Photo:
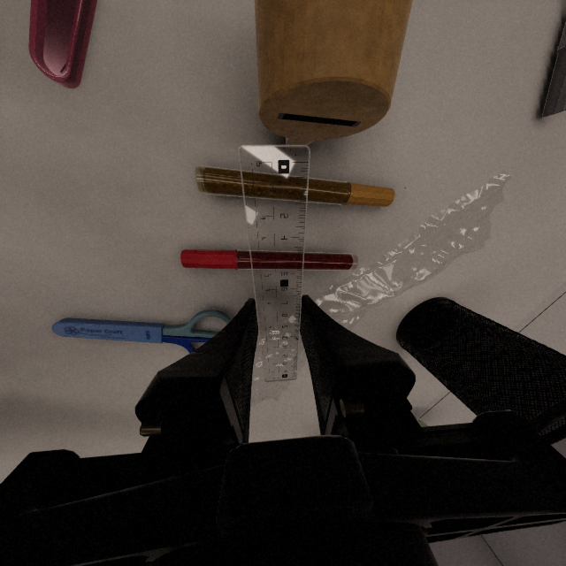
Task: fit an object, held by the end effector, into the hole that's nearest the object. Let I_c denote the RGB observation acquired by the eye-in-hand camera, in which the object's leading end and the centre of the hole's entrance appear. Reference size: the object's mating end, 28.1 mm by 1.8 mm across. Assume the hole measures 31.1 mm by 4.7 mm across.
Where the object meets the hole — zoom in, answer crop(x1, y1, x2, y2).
crop(80, 0, 430, 350)
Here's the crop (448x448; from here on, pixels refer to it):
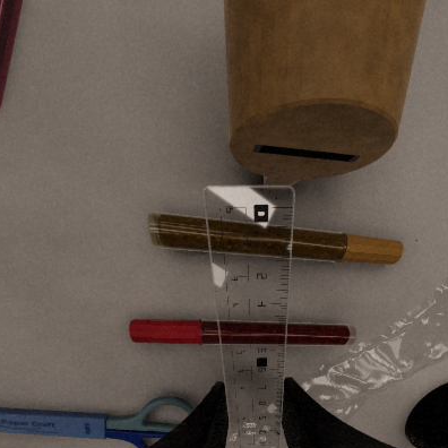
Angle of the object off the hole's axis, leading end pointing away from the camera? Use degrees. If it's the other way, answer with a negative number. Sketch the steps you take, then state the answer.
Leading end at [249, 185]
50 mm back along its center line: [253, 337]
If it were straight, that would be at [250, 342]
The difference has a component of 3.9 px further from the camera
At about 0.85 px/mm, that's 3.9 / 0.85 = 4.6 mm
Its rear end leans asin(4.6 / 50) = 5° that way, so its leading end points nearer to the camera
Final answer: -5
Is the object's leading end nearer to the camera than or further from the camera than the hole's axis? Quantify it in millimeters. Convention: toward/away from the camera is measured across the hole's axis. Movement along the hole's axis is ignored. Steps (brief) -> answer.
Leading end at [249, 185], hole at [307, 153]
Gap along the axis ≈ 10.7 mm
Pushed straight in, it lands at [248, 137]
Its miss has a component of 17.7 px nearer to the camera
Scale that way ≈ 1.6 px/mm
Offset = 17.7 / 1.6 = 11.1 mm
Final answer: Nearer, 11.1 mm
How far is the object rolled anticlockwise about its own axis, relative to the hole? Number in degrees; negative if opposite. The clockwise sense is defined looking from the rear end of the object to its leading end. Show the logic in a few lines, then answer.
Across its leading end, its midline runs from [203, 185] to [294, 185]
Matched to the hole, that would run from [202, 184] to [292, 186]
So it's rolled about 7° anticlockwise
Final answer: +7
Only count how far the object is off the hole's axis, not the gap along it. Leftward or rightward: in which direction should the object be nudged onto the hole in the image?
Rightward
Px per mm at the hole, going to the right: 3.1
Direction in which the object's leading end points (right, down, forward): [-0.01, -0.86, -0.51]
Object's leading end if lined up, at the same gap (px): [304, 195]
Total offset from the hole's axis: 20.9 mm
